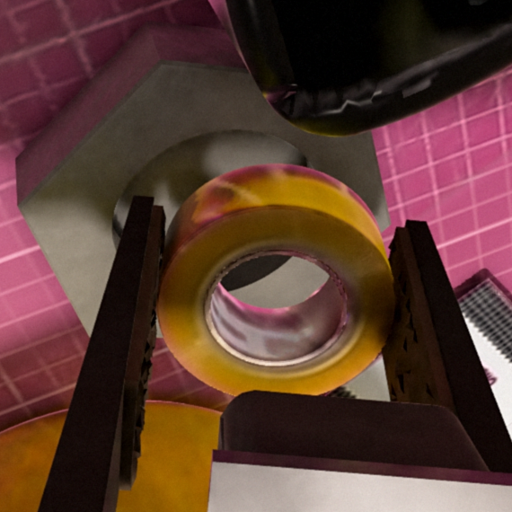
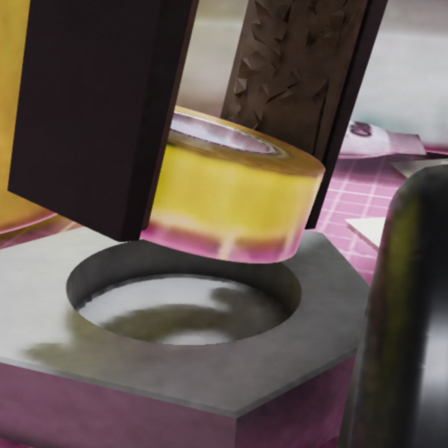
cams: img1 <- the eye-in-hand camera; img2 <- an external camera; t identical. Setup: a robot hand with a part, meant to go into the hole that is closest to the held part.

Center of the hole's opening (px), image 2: (183, 283)
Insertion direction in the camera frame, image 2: [-0.02, 0.90, 0.43]
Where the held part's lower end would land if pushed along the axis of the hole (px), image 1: (250, 201)
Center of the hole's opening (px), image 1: (218, 217)
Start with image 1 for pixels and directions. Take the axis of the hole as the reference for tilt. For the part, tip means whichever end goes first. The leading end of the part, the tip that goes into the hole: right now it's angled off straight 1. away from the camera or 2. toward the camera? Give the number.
1
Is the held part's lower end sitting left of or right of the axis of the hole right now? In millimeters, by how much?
Right, 7.7 mm
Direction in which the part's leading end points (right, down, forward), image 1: [0.01, -0.38, 0.92]
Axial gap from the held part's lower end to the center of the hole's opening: 18.1 mm
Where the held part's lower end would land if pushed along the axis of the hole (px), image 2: (176, 300)
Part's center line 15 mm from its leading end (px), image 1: (276, 307)
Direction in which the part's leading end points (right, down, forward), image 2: [-0.28, 0.91, 0.31]
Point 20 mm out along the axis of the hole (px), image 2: (186, 189)
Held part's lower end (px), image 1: (272, 259)
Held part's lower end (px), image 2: (177, 213)
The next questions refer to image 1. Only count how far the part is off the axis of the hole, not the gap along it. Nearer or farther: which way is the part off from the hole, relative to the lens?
Nearer
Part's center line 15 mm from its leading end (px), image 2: (201, 133)
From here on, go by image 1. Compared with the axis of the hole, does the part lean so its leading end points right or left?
Right
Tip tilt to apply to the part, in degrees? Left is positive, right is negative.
+11°
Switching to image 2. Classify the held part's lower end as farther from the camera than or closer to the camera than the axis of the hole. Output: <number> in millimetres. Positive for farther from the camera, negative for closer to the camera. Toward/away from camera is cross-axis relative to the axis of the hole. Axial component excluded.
-7.7
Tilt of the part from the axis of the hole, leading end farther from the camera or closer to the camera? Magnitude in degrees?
Closer, 7 degrees
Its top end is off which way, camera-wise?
Away from the camera.
